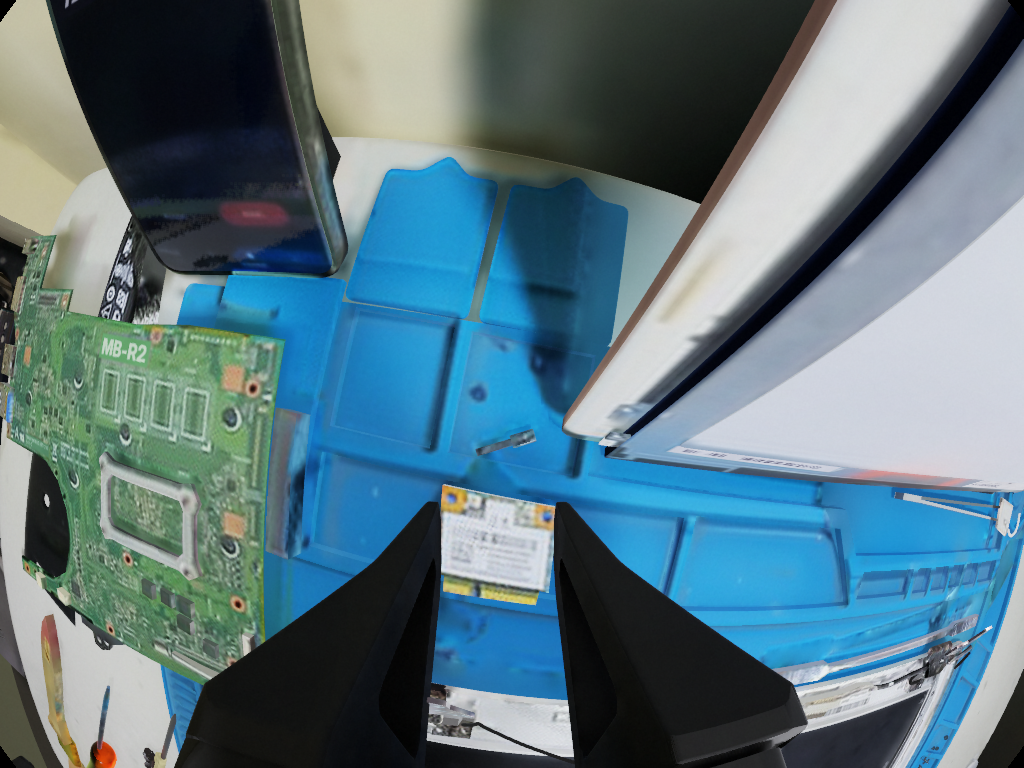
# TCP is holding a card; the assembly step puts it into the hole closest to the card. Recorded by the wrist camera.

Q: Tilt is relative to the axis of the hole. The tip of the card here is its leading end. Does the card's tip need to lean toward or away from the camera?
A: It needs to lean toward the camera.
